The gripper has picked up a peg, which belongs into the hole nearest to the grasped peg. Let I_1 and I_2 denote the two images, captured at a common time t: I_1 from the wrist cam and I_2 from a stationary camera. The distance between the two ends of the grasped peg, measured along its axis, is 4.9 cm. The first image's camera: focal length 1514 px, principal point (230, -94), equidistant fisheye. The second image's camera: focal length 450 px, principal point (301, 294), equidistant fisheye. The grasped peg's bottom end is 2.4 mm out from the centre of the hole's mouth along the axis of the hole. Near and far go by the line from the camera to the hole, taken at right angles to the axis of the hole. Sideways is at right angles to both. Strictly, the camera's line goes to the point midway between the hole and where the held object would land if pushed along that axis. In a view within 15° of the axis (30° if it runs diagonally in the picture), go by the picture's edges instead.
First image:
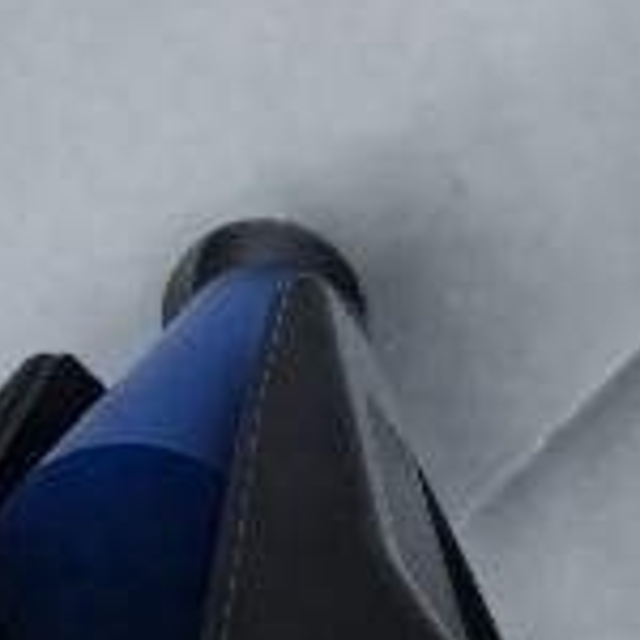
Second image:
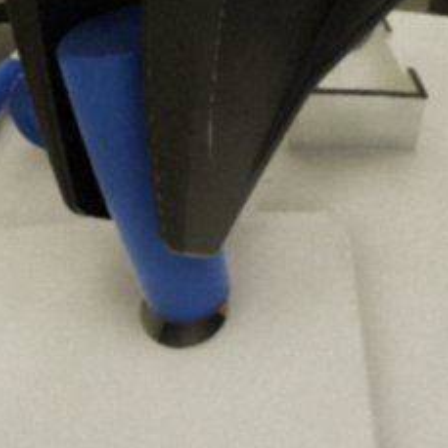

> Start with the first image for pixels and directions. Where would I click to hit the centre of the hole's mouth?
(262, 320)

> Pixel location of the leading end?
(273, 358)

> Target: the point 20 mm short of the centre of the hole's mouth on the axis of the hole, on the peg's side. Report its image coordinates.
(220, 380)

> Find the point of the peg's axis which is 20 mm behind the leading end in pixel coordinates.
(231, 430)

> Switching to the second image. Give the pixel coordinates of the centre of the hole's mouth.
(183, 307)

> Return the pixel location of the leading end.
(187, 288)

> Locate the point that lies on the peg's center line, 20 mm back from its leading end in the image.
(167, 211)

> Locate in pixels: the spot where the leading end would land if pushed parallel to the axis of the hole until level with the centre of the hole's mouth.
(189, 295)

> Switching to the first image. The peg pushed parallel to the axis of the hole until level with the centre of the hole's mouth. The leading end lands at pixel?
(277, 351)

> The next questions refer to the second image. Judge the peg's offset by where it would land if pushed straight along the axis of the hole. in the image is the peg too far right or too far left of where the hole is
too far right

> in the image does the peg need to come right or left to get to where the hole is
left

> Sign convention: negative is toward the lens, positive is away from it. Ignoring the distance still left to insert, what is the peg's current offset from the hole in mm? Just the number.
2

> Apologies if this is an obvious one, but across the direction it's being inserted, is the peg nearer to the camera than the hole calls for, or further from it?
further

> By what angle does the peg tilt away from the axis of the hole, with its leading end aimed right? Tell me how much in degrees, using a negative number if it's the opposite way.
-1

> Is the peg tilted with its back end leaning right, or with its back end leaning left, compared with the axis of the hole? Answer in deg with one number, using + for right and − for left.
1

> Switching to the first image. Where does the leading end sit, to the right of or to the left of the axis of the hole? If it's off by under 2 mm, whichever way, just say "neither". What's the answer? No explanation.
neither

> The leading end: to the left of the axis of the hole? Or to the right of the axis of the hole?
Right
